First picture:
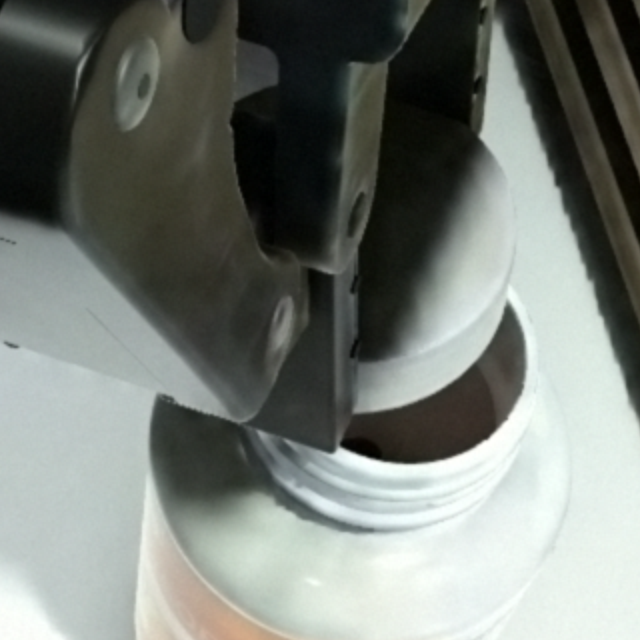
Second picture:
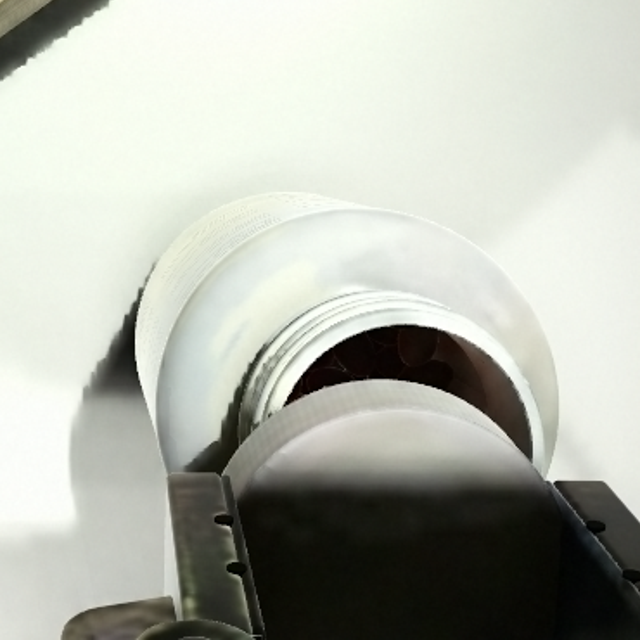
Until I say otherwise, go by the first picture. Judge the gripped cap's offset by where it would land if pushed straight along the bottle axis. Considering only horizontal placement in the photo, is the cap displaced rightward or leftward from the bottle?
It's displaced leftward.

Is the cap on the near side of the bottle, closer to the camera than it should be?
No

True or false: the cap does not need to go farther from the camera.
True

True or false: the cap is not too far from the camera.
False

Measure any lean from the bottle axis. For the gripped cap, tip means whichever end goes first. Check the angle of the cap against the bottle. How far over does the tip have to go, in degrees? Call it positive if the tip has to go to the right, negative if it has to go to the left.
-5°

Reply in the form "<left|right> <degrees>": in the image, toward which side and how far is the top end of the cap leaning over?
left 5

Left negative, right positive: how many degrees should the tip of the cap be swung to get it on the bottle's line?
-5°
